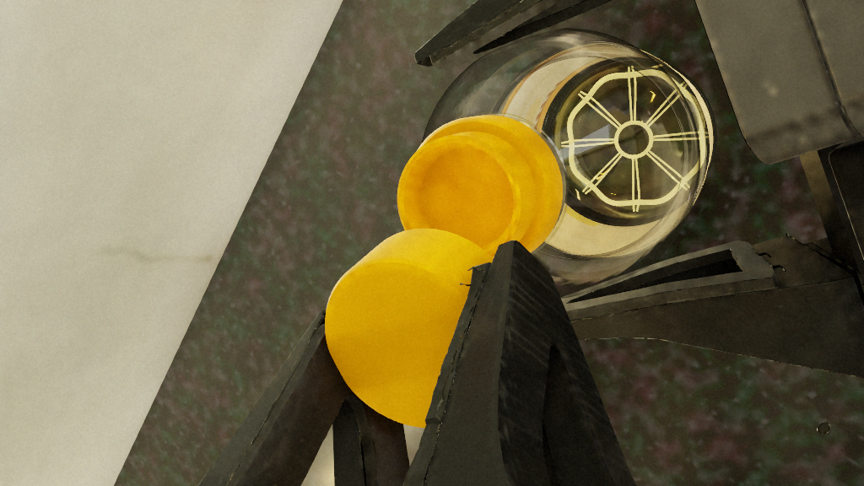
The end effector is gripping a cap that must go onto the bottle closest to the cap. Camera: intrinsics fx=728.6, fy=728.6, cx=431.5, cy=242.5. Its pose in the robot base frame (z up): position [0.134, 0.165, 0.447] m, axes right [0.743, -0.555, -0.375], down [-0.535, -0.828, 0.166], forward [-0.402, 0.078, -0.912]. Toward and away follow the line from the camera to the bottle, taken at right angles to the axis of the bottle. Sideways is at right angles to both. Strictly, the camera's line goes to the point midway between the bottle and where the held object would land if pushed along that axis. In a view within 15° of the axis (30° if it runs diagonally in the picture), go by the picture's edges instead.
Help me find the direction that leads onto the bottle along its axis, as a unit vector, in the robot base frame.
[0.00, 0.00, -1.00]
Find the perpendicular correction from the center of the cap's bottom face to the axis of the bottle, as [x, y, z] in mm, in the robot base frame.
[5.4, 15.0, 0.0]
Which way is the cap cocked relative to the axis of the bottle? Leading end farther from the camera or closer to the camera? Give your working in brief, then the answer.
Leading end at (437, 311)
10 mm back along its center line: (412, 340)
If it were straight, that would be at (413, 328)
The difference has a component of 7.0 px farther from the camera
At about 5.84 px/mm, that's 7.0 / 5.84 = 1.2 mm
Its rear end leans asin(1.2 / 10) = 7° that way, so its leading end points closer to the camera
So: closer
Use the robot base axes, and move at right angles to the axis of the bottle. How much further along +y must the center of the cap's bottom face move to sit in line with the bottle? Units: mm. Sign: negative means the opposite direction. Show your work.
Move down in the image ≈ -15.6 mm, along [-0.14, -0.99, 0.00]
Move farther from the camera ≈ -3.3 mm, along [-0.99, 0.14, 0.00]
y: -15.6 × -0.99 + -3.3 × 0.14 = 15.0 mm
So: 15.0
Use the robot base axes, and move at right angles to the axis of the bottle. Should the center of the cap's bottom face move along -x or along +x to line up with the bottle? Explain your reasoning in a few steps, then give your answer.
Move down in the image ≈ -15.6 mm, along [-0.14, -0.99, 0.00]
Move farther from the camera ≈ -3.3 mm, along [-0.99, 0.14, 0.00]
x: -15.6 × -0.14 + -3.3 × -0.99 = 5.5 mm
So: +x
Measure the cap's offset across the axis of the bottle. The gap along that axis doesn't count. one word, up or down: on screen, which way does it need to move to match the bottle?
up
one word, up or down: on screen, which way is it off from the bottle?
down
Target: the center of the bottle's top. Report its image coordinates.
(456, 202)
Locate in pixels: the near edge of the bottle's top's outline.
(513, 171)
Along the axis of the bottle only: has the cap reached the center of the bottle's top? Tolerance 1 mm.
no
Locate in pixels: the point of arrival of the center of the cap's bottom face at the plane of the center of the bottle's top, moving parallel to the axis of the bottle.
(478, 283)
